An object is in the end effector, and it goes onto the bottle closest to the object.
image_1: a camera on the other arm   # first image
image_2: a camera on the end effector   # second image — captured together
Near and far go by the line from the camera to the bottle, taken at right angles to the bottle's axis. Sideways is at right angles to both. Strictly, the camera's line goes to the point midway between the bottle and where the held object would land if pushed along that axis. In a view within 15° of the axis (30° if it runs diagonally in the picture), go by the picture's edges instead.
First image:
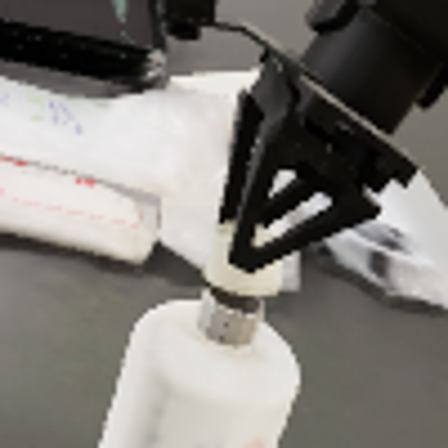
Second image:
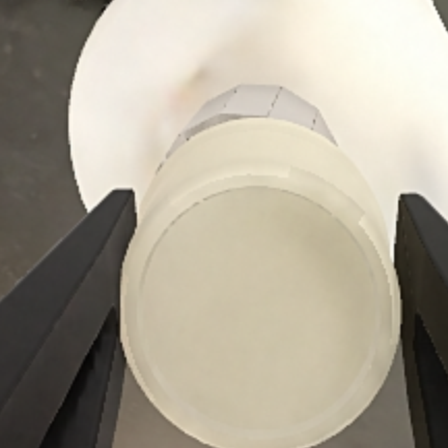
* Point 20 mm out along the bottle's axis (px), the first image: [244, 265]
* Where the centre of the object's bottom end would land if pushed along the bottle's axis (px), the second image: [268, 218]
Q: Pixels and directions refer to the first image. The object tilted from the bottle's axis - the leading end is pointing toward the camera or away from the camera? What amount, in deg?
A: Toward, 6°
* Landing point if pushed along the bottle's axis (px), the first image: [237, 293]
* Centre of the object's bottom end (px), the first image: [242, 280]
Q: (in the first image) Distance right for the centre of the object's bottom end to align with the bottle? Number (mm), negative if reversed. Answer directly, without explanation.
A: -0.9
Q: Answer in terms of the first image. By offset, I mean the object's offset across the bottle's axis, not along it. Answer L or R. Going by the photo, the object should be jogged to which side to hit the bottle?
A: L
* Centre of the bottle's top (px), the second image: [241, 203]
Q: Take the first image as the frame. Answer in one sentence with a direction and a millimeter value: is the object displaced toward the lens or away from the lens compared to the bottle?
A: It is displaced 5.2 mm away from the lens.
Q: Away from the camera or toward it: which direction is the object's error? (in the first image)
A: Away from the camera.
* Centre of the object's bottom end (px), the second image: [261, 240]
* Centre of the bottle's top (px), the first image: [234, 297]
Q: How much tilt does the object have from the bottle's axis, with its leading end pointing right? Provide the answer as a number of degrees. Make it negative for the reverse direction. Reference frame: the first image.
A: +8
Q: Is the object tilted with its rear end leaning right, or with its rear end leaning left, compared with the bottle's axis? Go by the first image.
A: Left
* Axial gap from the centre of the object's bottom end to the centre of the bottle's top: 8.3 mm
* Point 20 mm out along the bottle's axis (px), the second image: [217, 259]
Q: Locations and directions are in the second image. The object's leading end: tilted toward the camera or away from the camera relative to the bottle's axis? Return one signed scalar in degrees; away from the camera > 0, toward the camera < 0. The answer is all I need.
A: +9
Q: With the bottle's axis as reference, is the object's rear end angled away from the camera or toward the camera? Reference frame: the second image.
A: Toward
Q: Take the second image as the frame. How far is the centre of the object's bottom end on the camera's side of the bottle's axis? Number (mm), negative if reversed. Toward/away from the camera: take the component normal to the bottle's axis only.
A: -0.5
